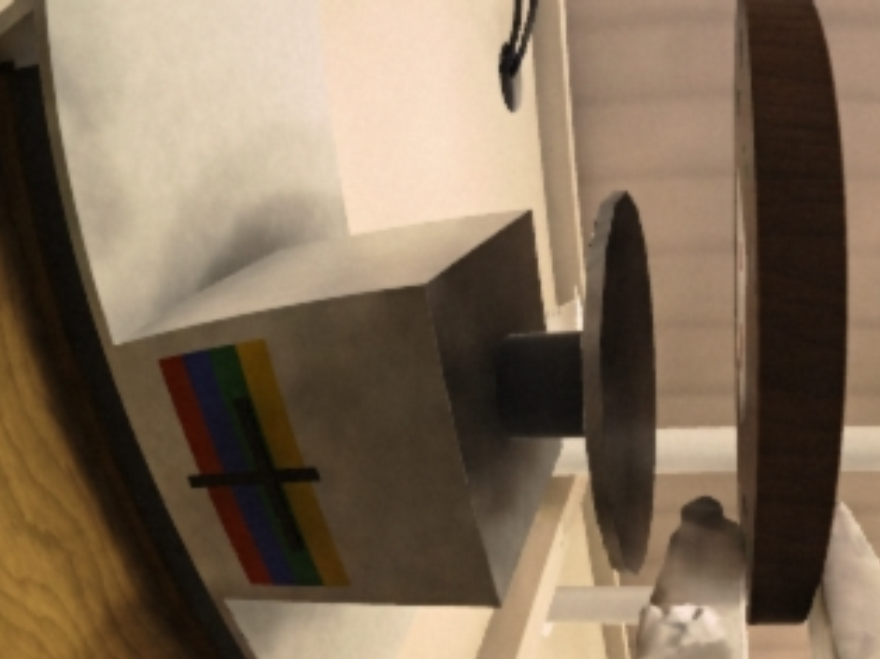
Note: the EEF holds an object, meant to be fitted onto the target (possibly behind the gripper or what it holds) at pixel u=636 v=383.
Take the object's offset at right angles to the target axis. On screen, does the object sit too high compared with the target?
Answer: Yes
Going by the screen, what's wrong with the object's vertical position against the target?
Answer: It's high
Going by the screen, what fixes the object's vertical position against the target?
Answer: Bring it lower
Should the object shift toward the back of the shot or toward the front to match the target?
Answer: Toward the front
